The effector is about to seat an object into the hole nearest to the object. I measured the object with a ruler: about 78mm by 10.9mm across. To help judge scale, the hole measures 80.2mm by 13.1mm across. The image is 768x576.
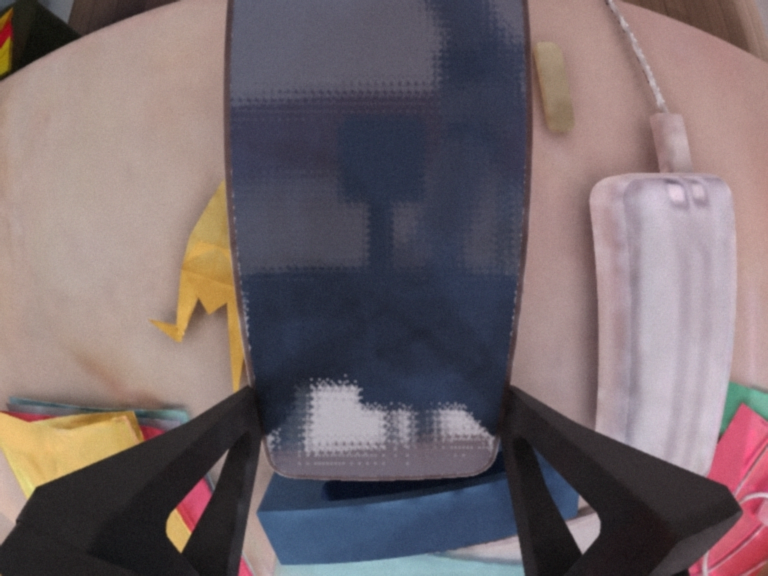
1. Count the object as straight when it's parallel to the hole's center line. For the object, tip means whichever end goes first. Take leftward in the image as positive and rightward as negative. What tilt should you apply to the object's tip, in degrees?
-9.4°
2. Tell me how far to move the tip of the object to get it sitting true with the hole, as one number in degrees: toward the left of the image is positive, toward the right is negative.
-9.4°
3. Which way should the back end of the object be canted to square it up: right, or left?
It should be canted left.
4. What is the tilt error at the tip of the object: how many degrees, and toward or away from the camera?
10.2° away from the camera
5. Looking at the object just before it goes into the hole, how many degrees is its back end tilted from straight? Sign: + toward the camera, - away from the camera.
+10.2°
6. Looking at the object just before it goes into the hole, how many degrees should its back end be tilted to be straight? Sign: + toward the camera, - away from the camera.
-10.2°
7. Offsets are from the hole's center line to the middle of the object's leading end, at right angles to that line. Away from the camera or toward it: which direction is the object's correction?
Away from the camera.
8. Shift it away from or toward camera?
Away
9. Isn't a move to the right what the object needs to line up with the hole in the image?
Yes
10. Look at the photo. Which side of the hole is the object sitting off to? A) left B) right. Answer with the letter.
A
